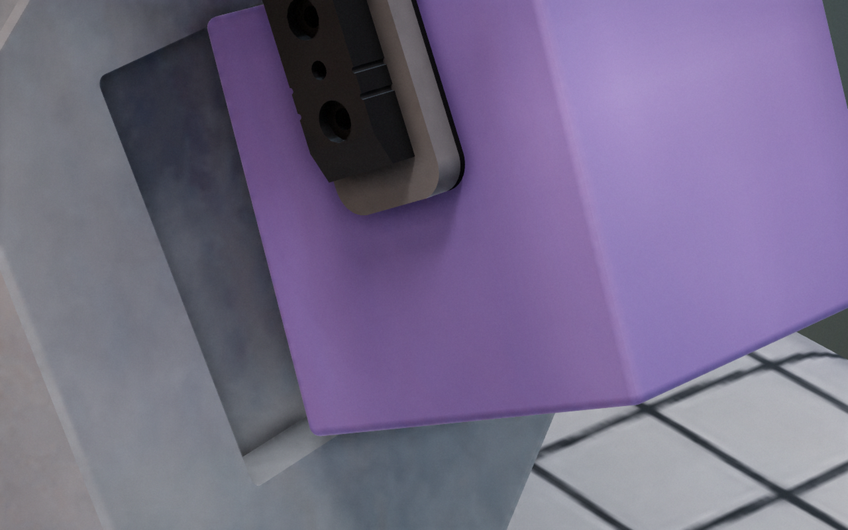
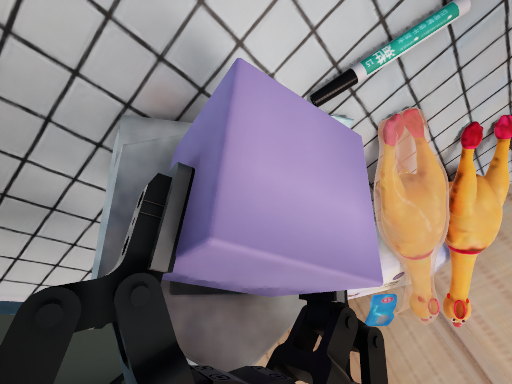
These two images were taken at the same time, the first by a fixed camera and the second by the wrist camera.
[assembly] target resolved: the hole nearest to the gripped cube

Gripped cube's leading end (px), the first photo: [397, 184]
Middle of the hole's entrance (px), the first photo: [319, 207]
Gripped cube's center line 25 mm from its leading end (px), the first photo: [505, 164]
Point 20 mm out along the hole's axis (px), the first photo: [403, 191]
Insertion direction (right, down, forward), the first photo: [-0.72, 0.12, 0.69]
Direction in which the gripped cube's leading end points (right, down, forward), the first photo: [-0.72, 0.11, 0.68]
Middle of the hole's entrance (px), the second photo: [234, 230]
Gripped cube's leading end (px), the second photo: [222, 222]
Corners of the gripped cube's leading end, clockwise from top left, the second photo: [175, 147], [275, 188], [270, 297], [140, 276]
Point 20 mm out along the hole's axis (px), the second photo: [252, 221]
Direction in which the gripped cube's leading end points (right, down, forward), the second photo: [-0.56, 0.36, 0.75]
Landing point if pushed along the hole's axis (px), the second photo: [216, 225]
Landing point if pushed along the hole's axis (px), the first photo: [366, 190]

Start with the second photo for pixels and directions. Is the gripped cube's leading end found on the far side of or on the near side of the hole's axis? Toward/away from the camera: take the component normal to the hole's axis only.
Near side

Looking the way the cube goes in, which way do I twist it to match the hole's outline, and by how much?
Counterclockwise, 8°

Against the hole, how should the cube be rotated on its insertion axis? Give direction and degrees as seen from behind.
Anticlockwise 8°

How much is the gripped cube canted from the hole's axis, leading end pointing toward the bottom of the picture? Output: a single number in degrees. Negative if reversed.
1

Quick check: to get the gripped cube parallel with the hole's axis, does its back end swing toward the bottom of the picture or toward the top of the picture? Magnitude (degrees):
1 degree down

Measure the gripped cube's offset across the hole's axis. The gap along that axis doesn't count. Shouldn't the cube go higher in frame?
No

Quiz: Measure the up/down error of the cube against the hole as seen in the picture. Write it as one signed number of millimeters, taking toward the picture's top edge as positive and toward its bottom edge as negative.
+7.3 mm

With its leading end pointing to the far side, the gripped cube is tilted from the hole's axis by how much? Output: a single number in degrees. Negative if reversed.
0

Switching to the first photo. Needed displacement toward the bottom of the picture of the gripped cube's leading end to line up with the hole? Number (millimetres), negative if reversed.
1.3

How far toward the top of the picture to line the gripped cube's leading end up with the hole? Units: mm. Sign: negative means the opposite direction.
-1.3
